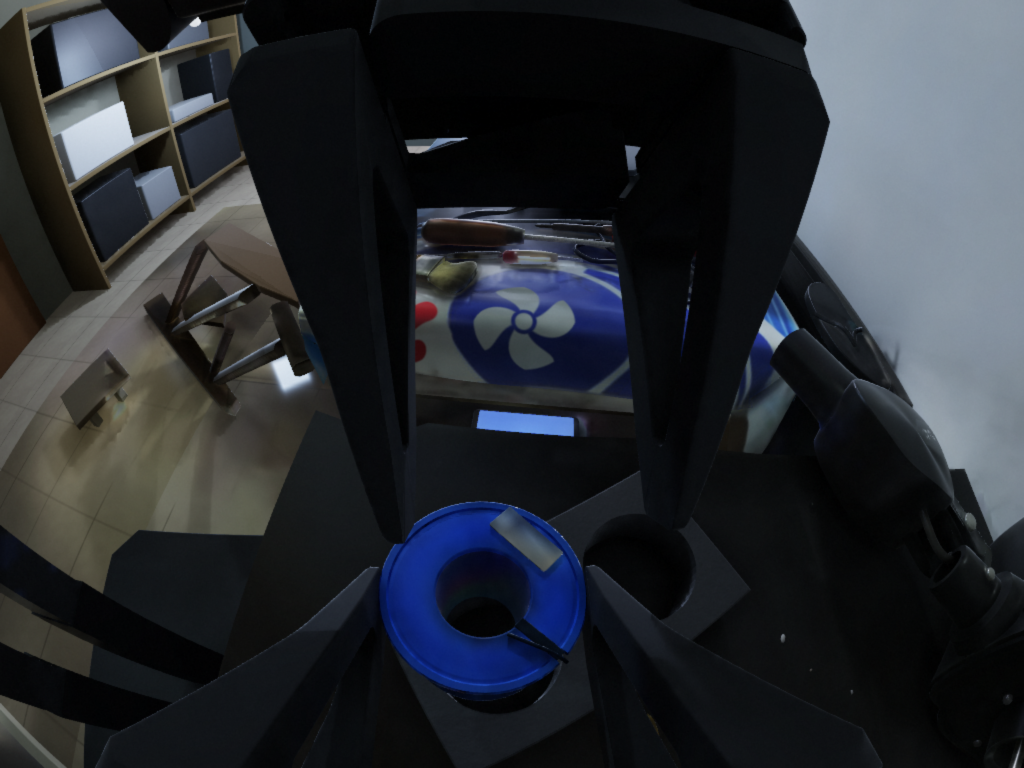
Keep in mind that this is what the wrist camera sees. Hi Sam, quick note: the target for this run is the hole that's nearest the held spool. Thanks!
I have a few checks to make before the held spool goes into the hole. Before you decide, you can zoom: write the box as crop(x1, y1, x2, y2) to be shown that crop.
crop(370, 478, 660, 768)
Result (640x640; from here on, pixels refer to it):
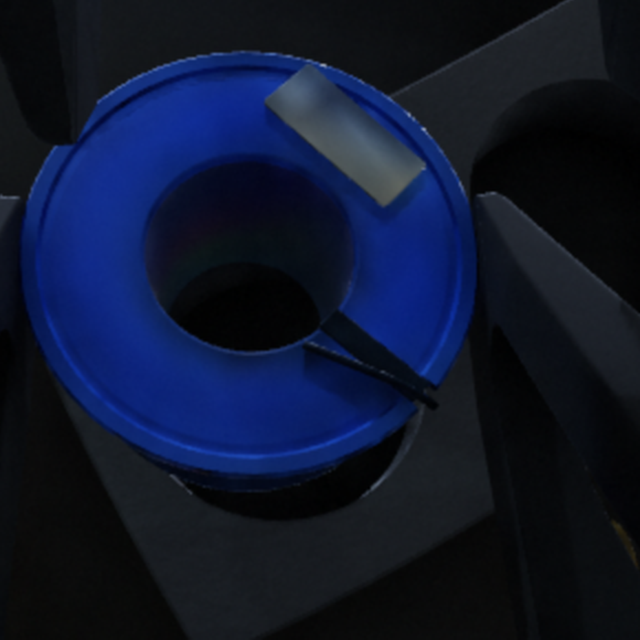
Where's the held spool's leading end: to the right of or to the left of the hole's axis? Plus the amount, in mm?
Left, 5.0 mm
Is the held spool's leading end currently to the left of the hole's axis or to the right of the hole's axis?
Left
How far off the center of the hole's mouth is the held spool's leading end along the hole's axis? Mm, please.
Unclear when looking along the axis: probably 27 to 47 mm. A look from the side would settle it.
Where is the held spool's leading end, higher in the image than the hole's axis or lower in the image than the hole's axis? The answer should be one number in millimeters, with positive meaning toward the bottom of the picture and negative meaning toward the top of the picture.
-0.6
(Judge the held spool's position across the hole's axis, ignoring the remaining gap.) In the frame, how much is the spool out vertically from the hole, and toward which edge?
0.6 mm, toward the top edge
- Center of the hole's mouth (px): (278, 379)
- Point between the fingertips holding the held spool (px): (249, 242)
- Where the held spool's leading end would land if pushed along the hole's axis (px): (250, 375)
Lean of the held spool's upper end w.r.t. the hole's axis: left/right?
Right
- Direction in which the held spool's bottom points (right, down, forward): [-0.07, 0.69, 0.72]
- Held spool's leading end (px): (244, 333)
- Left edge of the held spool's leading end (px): (79, 322)
